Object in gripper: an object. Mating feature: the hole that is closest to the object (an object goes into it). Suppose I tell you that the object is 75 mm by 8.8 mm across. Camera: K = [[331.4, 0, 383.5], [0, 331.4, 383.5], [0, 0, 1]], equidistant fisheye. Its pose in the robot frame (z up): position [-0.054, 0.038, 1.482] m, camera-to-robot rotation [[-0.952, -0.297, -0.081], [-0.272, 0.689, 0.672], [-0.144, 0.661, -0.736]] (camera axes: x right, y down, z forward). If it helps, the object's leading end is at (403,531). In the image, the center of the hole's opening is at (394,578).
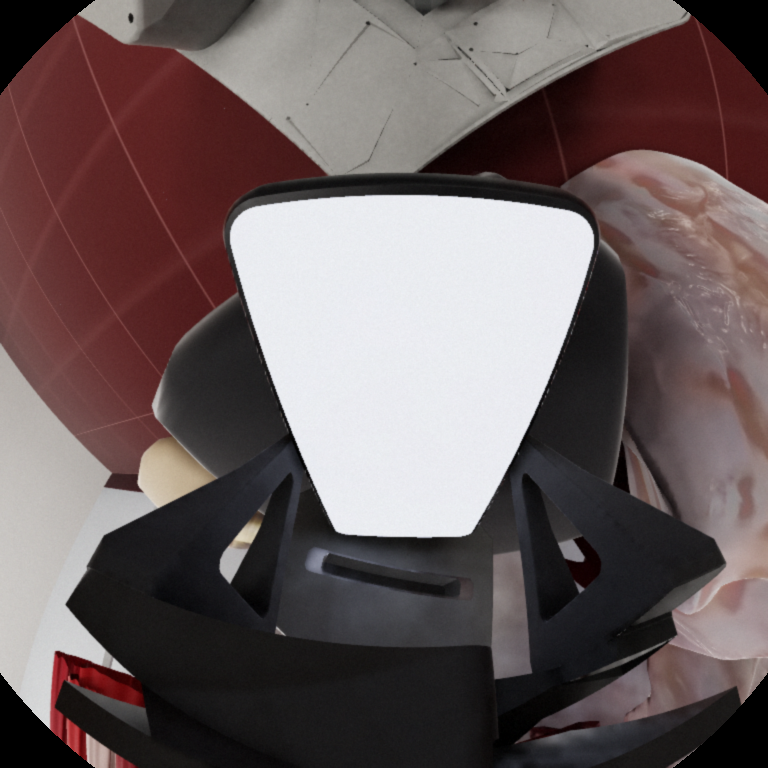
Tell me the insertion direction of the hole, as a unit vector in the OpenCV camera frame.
[-0.27, 0.69, 0.67]

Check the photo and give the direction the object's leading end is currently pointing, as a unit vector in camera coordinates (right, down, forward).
[0.03, 0.71, 0.71]

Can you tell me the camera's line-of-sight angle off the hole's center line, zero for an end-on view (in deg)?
21

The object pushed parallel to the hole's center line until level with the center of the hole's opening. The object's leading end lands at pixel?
(397,536)

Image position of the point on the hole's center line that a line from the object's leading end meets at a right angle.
(400,574)

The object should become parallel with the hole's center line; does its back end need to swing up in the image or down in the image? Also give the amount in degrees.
1 degree up

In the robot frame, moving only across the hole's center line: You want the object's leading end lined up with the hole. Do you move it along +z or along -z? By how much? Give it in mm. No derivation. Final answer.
24.6 mm +z

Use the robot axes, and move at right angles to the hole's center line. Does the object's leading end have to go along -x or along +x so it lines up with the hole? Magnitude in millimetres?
1.5 mm -x

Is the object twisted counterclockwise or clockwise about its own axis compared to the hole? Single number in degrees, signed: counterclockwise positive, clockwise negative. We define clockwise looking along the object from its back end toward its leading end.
6

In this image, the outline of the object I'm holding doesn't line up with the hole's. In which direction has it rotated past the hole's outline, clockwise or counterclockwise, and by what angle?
Counterclockwise, 6°.

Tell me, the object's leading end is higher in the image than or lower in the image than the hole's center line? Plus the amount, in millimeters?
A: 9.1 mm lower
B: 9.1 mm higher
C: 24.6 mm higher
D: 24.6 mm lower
C

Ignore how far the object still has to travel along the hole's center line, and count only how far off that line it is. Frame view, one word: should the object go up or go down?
down

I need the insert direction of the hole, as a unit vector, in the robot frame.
[0.00, 1.00, 0.00]

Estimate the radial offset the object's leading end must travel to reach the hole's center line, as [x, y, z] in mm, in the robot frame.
[-1.5, 0.0, 24.6]

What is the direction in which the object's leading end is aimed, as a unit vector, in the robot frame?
[-0.30, 0.95, -0.06]

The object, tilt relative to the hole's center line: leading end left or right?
Right

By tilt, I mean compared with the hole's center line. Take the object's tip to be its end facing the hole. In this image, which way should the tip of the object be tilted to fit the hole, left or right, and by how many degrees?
Left, 18 degrees
